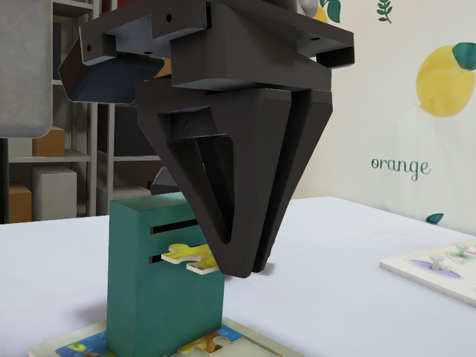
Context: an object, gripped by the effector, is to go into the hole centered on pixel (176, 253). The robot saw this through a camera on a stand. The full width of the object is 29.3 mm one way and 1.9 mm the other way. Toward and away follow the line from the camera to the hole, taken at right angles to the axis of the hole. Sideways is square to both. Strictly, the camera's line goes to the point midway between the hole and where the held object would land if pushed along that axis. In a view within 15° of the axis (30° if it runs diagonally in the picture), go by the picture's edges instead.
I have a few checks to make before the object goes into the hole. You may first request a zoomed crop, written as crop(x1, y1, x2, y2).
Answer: crop(90, 170, 250, 330)
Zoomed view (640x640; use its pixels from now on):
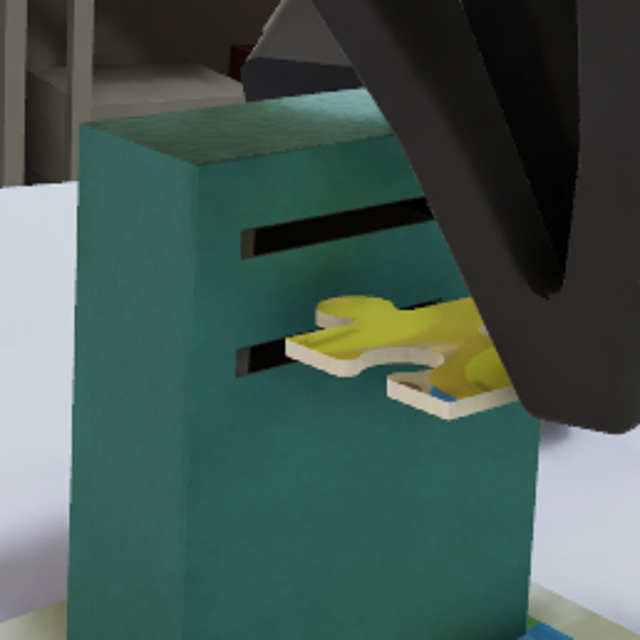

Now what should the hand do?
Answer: Tilt the object's rear end 4 deg further from the camera, pivoting on its leading end. Move the object 2.8 mm toward the bottom of the picture and 8.0 mm further from the camera. Then slide it straight in.

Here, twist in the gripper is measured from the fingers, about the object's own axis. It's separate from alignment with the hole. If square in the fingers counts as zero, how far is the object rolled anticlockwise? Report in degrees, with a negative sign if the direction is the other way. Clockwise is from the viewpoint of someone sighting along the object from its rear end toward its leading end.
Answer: -1

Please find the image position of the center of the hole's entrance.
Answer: (344, 335)

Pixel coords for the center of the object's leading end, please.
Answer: (331, 305)

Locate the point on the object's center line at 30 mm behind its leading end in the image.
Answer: (490, 362)

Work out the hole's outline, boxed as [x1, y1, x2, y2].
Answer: [248, 301, 432, 373]

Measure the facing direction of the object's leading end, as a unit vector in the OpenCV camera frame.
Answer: [-0.71, -0.11, 0.69]

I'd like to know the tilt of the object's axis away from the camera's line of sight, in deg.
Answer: 40 deg

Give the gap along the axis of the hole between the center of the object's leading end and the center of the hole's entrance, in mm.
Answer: 3.8 mm

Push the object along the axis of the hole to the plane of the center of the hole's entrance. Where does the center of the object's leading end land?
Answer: (312, 297)

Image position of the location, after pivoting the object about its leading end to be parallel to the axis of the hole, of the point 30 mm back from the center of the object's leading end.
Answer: (497, 375)
